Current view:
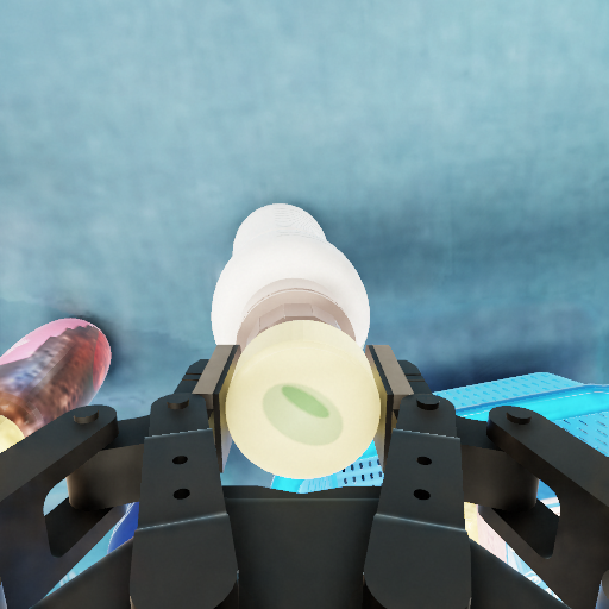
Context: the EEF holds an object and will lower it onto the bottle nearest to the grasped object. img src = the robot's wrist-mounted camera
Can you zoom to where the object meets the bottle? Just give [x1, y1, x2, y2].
[190, 250, 420, 480]
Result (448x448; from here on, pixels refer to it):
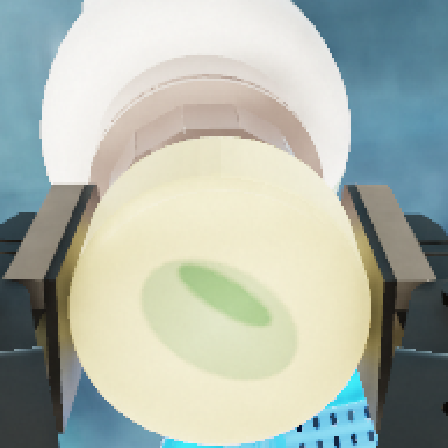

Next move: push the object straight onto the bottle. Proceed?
No. Tilt the object's rear end 4 deg right, pivoting on its leading end. Then slide it straight on.

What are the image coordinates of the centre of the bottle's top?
[213, 227]

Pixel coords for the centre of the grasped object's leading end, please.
[220, 260]

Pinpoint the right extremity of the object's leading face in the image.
[353, 242]

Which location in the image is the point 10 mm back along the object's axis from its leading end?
[220, 292]

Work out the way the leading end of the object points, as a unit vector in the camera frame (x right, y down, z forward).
[0.00, -0.29, 0.96]

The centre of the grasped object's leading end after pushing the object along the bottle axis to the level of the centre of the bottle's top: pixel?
[214, 226]
